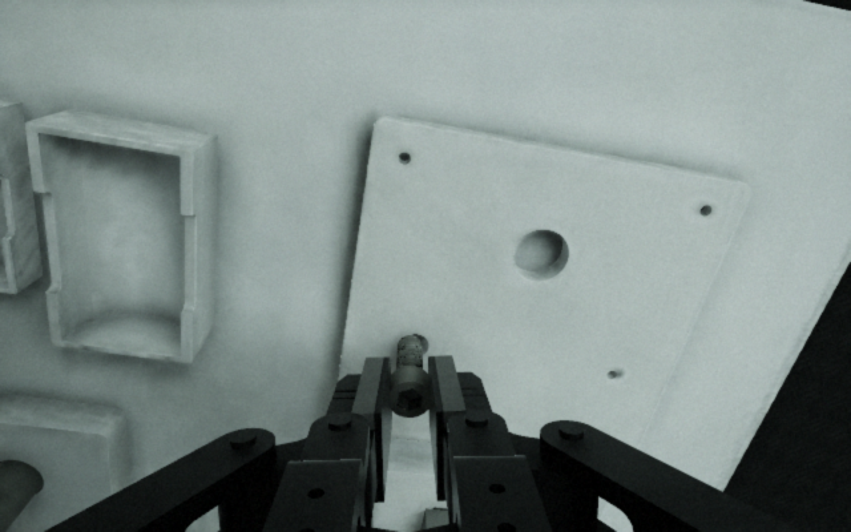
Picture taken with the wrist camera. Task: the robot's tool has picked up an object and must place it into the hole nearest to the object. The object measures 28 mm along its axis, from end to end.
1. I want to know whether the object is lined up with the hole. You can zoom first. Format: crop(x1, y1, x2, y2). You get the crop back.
crop(320, 260, 460, 400)
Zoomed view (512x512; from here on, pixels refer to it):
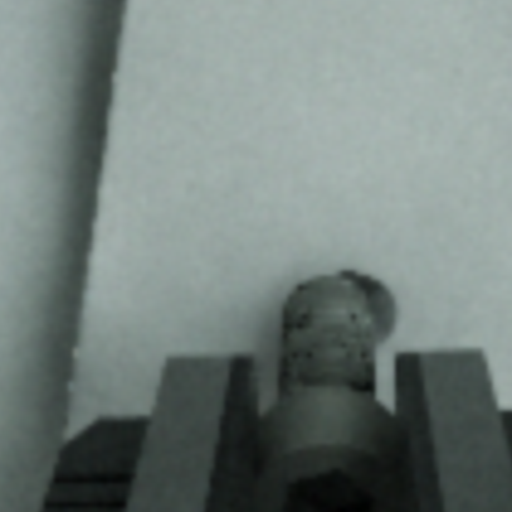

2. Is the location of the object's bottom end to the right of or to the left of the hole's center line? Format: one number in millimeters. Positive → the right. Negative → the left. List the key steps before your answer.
Leading end at (327, 314), hole at (347, 315)
Gap along the axis ≈ 2.6 mm
Pushed straight in, it lands at (327, 298)
Its miss has a component of 19.7 px to the left
Scale that way ≈ 11.28 px/mm
Offset = 19.7 / 11.28 = 1.7 mm
Final answer: -1.7

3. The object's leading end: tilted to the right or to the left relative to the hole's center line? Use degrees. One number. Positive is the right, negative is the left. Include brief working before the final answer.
Leading end at (327, 314)
20 mm back along its center line: (327, 449)
If it were straight, that would be at (327, 454)
The difference has a component of 0.4 px to the right
At about 12.79 px/mm, that's 0.4 / 12.79 = 0.0 mm
Its tail end leans asin(0.0 / 20) = 0° that way
Final answer: 0

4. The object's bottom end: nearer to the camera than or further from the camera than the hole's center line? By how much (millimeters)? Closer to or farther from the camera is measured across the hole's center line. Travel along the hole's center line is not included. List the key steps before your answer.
Leading end at (327, 314), hole at (347, 315)
Gap along the axis ≈ 2.6 mm
Pushed straight in, it lands at (327, 298)
Its miss has a component of 17.1 px nearer to the camera
Scale that way ≈ 9.47 px/mm
Offset = 17.1 / 9.47 = 1.8 mm
Final answer: Nearer, 1.8 mm

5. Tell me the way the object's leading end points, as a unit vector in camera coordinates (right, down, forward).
[-0.03, -0.40, 0.92]
